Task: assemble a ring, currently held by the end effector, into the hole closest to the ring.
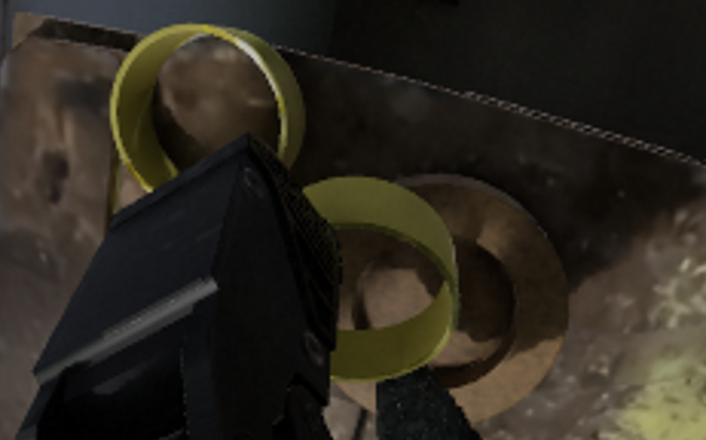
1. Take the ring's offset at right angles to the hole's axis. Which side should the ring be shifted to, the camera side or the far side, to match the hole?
The far side, 21.5 mm.
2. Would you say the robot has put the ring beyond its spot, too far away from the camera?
No
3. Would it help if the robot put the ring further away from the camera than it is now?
Yes
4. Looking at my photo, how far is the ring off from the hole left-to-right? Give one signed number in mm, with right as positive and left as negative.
-23.4 mm
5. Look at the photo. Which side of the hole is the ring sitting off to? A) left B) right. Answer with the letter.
A
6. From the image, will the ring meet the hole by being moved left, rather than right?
No
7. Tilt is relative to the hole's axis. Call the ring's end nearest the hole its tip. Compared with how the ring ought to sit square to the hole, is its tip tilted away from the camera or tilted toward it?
Toward it
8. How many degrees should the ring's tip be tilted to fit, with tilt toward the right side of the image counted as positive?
4°
